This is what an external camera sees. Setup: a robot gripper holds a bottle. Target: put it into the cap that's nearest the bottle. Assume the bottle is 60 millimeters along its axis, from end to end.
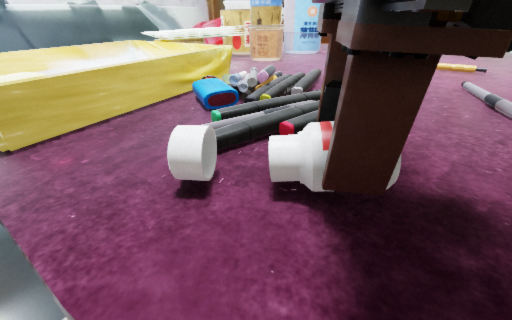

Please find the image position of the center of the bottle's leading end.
(271, 158)
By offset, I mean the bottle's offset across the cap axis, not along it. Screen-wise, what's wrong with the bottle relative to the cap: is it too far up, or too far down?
It's too far down on the screen.
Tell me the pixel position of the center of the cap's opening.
(209, 153)
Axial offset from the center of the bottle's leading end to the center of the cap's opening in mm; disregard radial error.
34 mm
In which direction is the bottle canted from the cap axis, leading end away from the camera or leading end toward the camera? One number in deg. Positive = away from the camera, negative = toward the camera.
3
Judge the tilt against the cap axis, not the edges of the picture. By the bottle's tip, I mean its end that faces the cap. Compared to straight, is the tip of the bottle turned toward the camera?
No
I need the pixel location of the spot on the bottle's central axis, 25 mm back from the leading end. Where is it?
(318, 156)
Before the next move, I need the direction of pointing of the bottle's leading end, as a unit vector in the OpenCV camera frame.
[-0.99, 0.04, 0.15]
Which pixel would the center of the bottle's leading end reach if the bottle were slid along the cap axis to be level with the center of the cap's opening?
(210, 156)
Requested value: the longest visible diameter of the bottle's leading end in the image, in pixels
46 px
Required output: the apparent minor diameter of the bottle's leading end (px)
4 px
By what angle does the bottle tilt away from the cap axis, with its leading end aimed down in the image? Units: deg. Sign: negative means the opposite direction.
5
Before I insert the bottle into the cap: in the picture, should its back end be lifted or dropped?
Dropped
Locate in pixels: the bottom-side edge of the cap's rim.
(208, 178)
